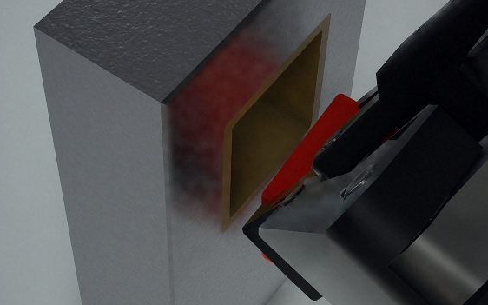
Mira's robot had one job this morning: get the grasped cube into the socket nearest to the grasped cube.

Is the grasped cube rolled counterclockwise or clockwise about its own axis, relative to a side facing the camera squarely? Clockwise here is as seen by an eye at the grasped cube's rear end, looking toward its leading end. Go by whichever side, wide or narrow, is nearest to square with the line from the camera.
clockwise
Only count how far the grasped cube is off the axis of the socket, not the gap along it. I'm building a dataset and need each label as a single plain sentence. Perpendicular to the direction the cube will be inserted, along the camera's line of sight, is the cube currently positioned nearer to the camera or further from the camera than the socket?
It is positioned further from the camera.
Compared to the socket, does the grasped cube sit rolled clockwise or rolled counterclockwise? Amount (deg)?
7° counterclockwise
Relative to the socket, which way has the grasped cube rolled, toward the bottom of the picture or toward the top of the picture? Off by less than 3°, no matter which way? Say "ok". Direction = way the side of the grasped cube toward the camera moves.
down
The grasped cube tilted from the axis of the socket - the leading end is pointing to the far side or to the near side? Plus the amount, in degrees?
2° to the near side
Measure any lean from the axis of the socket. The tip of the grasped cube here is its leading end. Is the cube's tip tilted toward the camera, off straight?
Yes.
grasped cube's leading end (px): (298,176)
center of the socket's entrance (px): (275,126)
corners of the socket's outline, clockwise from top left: (322,28), (311,126), (229,219), (232,126)
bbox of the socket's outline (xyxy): [229, 28, 322, 219]
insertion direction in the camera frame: [-0.82, -0.49, 0.29]
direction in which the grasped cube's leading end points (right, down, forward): [-0.83, -0.50, 0.25]
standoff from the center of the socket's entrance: 5.1 mm
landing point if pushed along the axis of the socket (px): (278,164)
